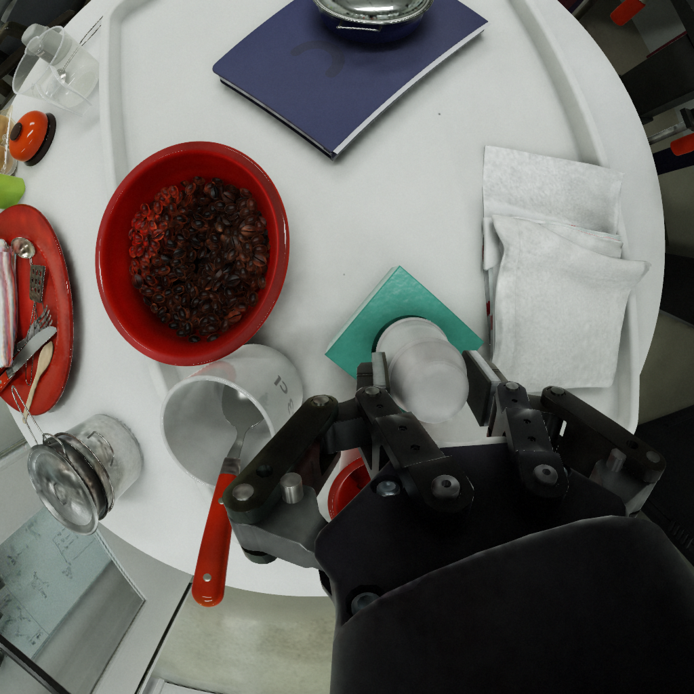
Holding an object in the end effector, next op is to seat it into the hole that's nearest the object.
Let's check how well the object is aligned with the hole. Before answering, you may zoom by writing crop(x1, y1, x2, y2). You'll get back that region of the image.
crop(330, 270, 470, 410)
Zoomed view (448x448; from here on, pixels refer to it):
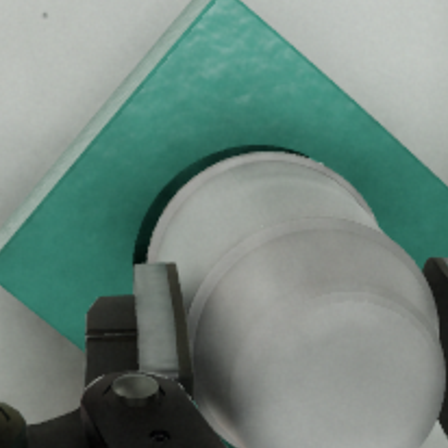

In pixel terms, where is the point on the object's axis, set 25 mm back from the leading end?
[287, 304]

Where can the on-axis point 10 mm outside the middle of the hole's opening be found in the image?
[262, 278]

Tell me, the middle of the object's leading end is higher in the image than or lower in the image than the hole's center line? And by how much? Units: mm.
4 mm higher

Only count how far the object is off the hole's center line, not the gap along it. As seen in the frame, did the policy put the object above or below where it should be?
Above

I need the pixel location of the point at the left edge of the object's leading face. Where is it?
[145, 269]

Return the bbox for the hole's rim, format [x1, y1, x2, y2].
[133, 145, 374, 382]

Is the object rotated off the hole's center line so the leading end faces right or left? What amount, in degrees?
1 degree right

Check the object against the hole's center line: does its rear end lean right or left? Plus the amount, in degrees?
1 degree left

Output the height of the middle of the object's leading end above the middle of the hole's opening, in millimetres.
21

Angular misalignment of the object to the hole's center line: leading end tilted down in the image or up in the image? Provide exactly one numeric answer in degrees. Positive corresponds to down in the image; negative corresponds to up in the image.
0

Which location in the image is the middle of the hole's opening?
[255, 267]

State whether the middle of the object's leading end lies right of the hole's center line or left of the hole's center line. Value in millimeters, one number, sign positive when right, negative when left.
-1

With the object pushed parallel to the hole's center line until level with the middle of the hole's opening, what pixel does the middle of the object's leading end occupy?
[250, 248]

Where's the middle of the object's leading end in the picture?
[266, 270]
